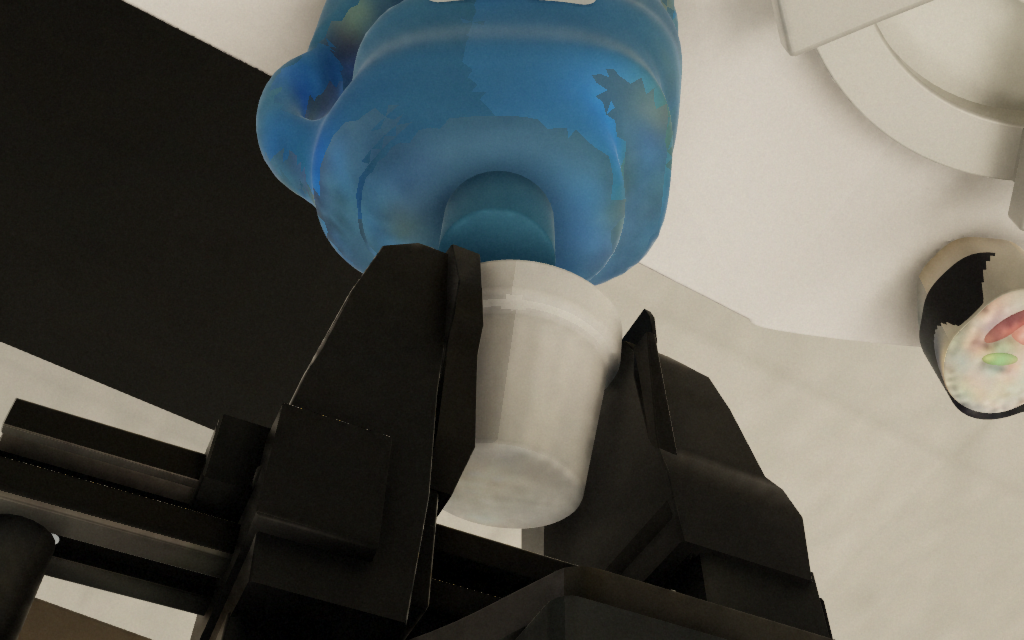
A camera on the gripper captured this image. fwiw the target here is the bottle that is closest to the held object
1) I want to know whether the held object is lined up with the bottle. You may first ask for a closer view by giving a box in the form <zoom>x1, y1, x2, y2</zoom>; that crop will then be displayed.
<zoom>310, 120, 830, 640</zoom>
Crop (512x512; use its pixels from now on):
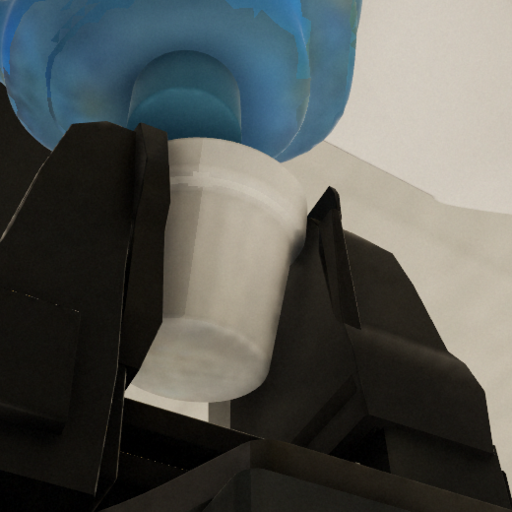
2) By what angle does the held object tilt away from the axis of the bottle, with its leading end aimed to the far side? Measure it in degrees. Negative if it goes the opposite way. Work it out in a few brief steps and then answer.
Leading end at x=210, y=200
20 mm back along its center line: x=190, y=334
If it were straight, that would be at x=210, y=294
The difference has a component of 48.6 px to the far side
At about 7.01 px/mm, that's 48.6 / 7.01 = 6.9 mm
Its rear end leans asin(6.9 / 20) = 20° that way, so its leading end points to the near side
Answer: -20
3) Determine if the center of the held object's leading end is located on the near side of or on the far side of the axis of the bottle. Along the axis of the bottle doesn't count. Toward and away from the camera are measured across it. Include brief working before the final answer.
Leading end at x=210, y=200, bottle at x=183, y=141
Gap along the axis ≈ 7.7 mm
Pushed straight on, it lands at x=210, y=170
Its miss has a component of 28.7 px to the far side
Scale that way ≈ 6.58 px/mm
Offset = 28.7 / 6.58 = 4.4 mm
Answer: far side
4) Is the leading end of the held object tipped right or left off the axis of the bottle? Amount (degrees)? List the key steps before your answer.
Leading end at x=210, y=200
20 mm back along its center line: x=190, y=334
If it were straight, that would be at x=210, y=294
The difference has a component of 18.3 px left
At about 8.8 px/mm, that's 18.3 / 8.8 = 2.1 mm
Its rear end leans asin(2.1 / 20) = 6° that way, so its leading end points right
Answer: right, 6°
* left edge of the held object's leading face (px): x=113, y=190
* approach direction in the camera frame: [0.01, -0.52, 0.86]
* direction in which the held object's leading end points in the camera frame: [0.12, -0.78, 0.62]
